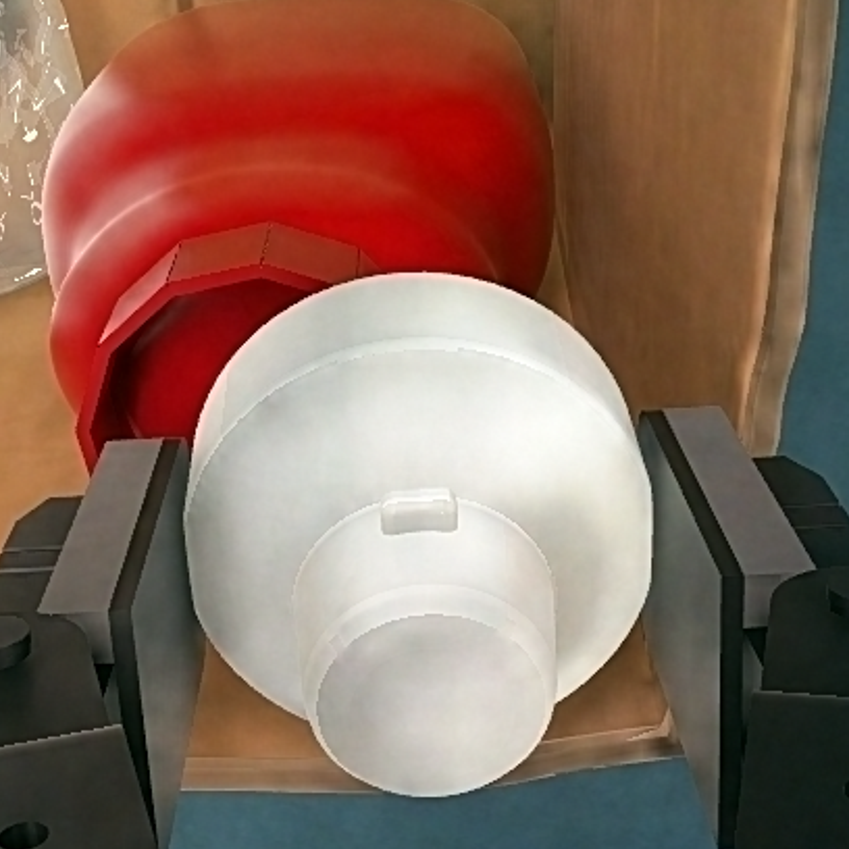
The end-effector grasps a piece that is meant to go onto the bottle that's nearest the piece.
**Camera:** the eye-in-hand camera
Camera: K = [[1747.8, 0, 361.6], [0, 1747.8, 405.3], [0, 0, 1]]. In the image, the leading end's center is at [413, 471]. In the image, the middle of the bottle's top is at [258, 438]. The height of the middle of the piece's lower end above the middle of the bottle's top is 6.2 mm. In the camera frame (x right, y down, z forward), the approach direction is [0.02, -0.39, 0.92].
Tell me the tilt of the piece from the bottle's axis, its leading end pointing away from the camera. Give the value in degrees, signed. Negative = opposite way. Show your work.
Leading end at [413, 471]
30 mm back along its center line: [428, 664]
If it were straight, that would be at [416, 633]
The difference has a component of 31.1 px further from the camera
At about 11.05 px/mm, that's 31.1 / 11.05 = 2.8 mm
Its tail end leans asin(2.8 / 30) = 5° that way, so its leading end points nearer to the camera
Answer: -5
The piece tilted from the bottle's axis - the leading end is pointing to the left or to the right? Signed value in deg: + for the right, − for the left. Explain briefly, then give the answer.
Leading end at [413, 471]
30 mm back along its center line: [428, 664]
If it were straight, that would be at [416, 633]
The difference has a component of 14.6 px to the right
At about 12.72 px/mm, that's 14.6 / 12.72 = 1.1 mm
Its tail end leans asin(1.1 / 30) = 2° that way, so its leading end points to the left
Answer: -2
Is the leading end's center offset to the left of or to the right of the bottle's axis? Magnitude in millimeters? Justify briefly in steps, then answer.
Leading end at [413, 471], bottle at [258, 438]
Gap along the axis ≈ 6.2 mm
Pushed straight on, it lands at [413, 444]
Its miss has a component of 154.2 px to the right
Scale that way ≈ 10.28 px/mm
Offset = 154.2 / 10.28 = 15.0 mm
Answer: 15.0 mm right
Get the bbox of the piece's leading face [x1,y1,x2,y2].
[193, 269, 633, 650]
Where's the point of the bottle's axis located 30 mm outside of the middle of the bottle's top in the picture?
[231, 587]
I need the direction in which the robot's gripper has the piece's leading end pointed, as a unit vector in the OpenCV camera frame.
[-0.01, -0.48, 0.88]
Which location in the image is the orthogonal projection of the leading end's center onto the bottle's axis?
[254, 464]
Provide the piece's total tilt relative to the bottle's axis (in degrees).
6
